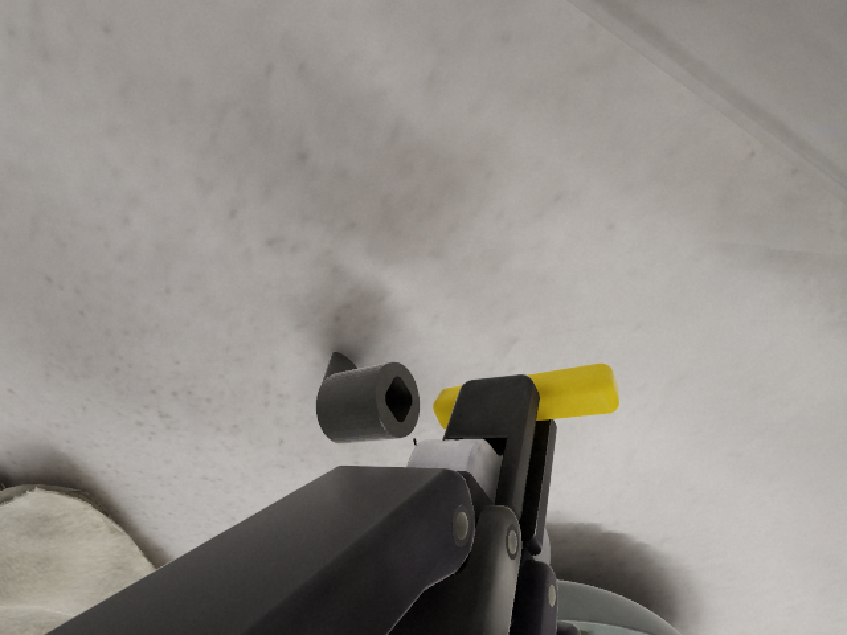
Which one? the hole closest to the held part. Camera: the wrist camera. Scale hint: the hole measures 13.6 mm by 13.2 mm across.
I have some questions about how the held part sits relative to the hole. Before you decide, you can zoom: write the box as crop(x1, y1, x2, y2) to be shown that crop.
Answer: crop(340, 300, 570, 530)
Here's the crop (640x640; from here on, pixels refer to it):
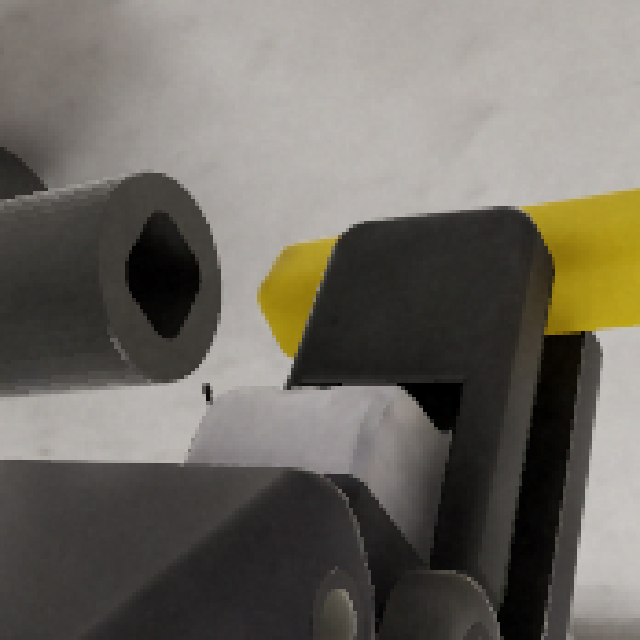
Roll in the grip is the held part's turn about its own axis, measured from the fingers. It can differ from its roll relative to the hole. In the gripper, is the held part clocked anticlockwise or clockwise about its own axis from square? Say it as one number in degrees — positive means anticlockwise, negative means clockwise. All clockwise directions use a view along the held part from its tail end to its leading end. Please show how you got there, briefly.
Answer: Across its leading end, its midline runs from (260, 267) to (294, 338)
Square in the fingers, that would run from (257, 274) to (297, 331)
So it's rolled about 13° clockwise
Final answer: -13
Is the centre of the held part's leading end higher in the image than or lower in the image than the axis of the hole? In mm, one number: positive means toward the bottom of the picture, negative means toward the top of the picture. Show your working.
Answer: Leading end at (277, 303), hole at (164, 274)
Gap along the axis ≈ 16.9 mm
Pushed straight in, it lands at (159, 318)
Its miss has a component of 43.2 px toward the bottom of the picture
Scale that way ≈ 8.25 px/mm
Offset = 43.2 / 8.25 = 5.2 mm
Final answer: 5.2
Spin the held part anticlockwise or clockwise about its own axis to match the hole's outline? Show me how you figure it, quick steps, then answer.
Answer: Across its leading end, its midline runs from (260, 267) to (294, 338)
Matched to the hole, that would run from (258, 271) to (296, 334)
So it's rolled about 8° clockwise
Final answer: Anticlockwise
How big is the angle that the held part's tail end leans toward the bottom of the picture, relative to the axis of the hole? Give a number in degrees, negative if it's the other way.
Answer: 0
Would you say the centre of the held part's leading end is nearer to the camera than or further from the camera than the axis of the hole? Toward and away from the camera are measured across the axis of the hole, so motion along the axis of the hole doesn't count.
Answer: Nearer
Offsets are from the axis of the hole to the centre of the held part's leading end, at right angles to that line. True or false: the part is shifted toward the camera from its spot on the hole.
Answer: True
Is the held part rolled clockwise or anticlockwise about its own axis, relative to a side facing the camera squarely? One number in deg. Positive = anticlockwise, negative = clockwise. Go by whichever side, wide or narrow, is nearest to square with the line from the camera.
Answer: 34
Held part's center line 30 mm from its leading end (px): (530, 270)
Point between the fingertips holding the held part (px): (467, 280)
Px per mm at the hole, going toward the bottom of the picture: 8.1
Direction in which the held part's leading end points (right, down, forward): [-0.84, 0.22, 0.49]
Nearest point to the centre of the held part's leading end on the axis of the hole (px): (280, 256)
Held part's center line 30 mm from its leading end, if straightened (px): (529, 271)
